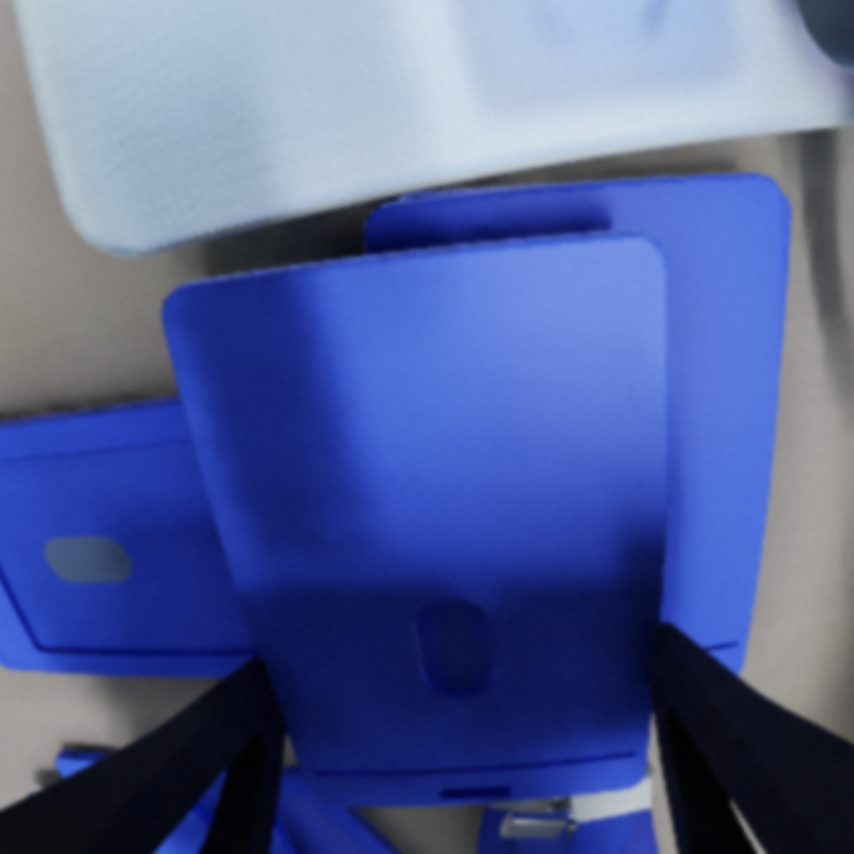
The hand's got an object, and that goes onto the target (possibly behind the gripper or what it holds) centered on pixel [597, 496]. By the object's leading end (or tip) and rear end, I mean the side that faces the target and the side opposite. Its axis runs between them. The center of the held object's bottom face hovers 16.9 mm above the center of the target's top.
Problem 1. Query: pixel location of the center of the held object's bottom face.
[449, 589]
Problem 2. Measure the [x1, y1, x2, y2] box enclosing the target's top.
[355, 171, 785, 719]
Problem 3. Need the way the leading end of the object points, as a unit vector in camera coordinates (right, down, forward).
[0.05, -0.37, 0.93]
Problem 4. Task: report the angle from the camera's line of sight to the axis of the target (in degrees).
32°
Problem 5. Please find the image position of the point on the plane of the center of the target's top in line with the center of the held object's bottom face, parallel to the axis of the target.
[450, 532]
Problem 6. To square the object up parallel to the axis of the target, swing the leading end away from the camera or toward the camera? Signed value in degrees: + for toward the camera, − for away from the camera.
1
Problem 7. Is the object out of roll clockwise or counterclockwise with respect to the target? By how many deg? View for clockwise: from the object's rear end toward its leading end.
0°
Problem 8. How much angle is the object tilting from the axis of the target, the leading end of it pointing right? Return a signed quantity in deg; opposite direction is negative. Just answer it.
1
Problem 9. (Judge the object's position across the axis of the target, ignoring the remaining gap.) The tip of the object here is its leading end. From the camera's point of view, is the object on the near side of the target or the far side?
The far side.
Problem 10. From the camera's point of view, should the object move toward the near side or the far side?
Toward the near side.
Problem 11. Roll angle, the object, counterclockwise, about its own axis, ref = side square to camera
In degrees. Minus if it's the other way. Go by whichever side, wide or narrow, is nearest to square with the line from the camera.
8
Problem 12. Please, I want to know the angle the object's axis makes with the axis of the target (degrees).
1°
